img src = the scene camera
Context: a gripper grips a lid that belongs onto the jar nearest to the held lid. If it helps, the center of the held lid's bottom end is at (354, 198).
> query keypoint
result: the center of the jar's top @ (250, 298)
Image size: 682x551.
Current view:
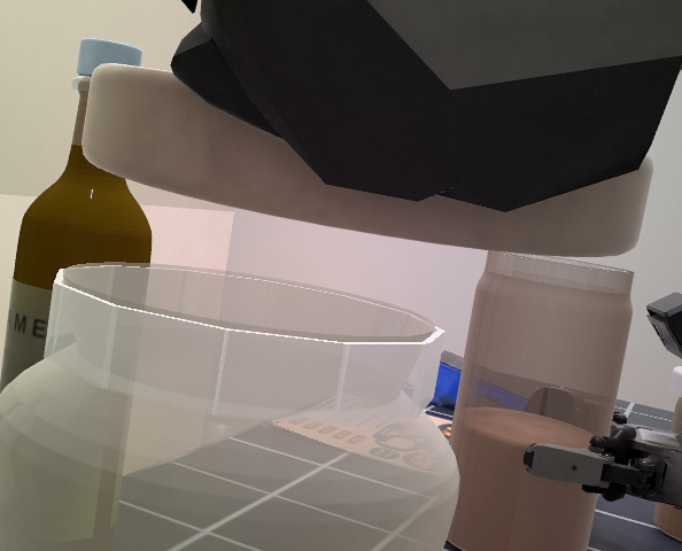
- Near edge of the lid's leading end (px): (366, 235)
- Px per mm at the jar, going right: 5.0
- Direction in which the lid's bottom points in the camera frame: [-0.16, 0.97, 0.19]
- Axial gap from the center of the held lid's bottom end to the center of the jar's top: 23 mm
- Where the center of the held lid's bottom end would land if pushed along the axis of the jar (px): (336, 312)
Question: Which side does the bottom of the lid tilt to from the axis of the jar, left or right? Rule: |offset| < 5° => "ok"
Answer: ok
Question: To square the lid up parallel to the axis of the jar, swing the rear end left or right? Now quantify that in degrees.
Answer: Left, 1°
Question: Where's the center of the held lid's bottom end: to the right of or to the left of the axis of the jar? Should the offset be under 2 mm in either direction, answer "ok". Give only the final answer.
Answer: Right
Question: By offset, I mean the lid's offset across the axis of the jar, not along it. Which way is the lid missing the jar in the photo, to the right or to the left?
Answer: It's missing it to the right.
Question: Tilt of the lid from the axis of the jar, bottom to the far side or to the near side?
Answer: Far side
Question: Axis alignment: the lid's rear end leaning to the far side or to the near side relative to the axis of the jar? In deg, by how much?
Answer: Near side, 5°
